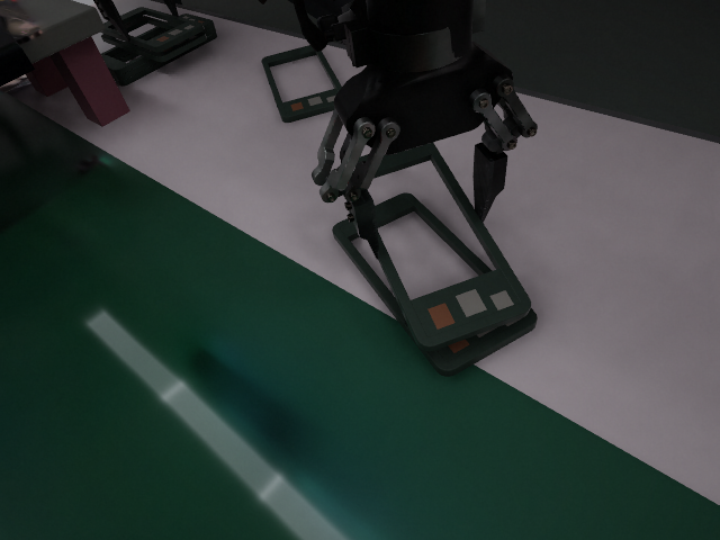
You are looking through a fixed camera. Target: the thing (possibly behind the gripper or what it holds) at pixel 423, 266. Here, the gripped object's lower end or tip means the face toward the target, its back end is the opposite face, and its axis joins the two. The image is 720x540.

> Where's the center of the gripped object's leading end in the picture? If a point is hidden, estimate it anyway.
[425, 233]

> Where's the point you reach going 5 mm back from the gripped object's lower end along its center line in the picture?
[425, 229]

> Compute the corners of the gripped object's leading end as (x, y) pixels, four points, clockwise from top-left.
[337, 169], [428, 140], [534, 313], [421, 355]

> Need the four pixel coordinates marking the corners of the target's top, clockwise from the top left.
[328, 226], [408, 189], [544, 318], [443, 375]

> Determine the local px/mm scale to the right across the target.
1.4

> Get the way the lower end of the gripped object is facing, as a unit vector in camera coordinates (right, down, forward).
[0.08, 0.52, 0.85]

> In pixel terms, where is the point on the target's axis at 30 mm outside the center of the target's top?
[421, 237]

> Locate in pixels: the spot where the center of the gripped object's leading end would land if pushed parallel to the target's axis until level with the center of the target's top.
[426, 258]

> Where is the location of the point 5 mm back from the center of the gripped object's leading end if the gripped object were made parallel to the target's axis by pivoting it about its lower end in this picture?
[425, 228]

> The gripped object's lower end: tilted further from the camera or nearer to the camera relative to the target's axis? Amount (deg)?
11 deg further

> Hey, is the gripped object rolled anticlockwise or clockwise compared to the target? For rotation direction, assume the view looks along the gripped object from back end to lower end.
Clockwise

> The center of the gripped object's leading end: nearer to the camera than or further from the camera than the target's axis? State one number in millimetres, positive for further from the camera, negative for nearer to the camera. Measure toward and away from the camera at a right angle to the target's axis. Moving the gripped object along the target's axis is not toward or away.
8

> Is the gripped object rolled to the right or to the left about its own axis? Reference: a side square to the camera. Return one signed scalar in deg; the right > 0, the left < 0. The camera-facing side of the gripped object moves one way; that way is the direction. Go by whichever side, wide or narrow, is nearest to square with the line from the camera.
26

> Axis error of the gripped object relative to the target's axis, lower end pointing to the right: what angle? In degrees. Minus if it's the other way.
-4

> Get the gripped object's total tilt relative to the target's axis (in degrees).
12
